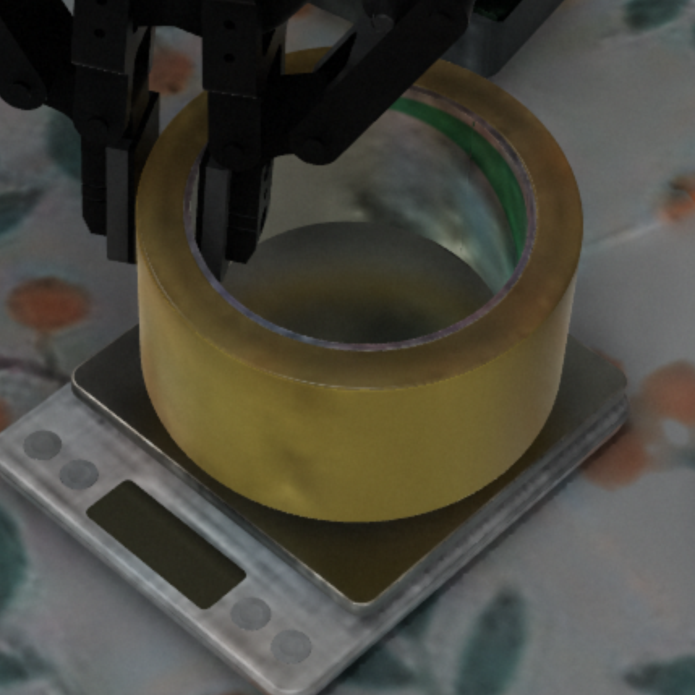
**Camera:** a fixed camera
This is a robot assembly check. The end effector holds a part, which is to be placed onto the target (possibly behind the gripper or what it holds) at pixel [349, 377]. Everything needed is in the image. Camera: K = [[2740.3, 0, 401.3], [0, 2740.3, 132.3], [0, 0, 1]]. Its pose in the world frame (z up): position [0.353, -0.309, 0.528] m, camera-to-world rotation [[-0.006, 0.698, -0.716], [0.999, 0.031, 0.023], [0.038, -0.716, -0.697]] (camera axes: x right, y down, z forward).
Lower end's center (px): [351, 345]
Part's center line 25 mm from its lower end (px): [355, 281]
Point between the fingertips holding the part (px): [175, 224]
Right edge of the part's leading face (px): [562, 354]
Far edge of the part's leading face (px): [358, 184]
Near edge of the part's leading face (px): [344, 523]
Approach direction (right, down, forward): [-0.04, 0.72, 0.70]
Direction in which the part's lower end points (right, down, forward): [-0.05, 0.66, 0.75]
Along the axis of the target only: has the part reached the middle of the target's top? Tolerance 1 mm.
No
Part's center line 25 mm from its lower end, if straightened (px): [354, 275]
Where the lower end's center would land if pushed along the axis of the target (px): [350, 375]
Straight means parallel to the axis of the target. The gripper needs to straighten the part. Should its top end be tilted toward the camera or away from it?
away
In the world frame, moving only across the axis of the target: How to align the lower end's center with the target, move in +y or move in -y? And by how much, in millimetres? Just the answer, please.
0 mm
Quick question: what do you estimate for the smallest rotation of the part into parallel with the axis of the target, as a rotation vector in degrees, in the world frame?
[1, -5, 0]
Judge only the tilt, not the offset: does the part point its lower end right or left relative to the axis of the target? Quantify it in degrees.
0.8 deg left
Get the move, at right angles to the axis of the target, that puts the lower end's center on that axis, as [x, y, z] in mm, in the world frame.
[0.5, -0.2, 0.0]
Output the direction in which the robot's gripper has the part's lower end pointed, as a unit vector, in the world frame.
[-0.08, -0.01, -1.00]
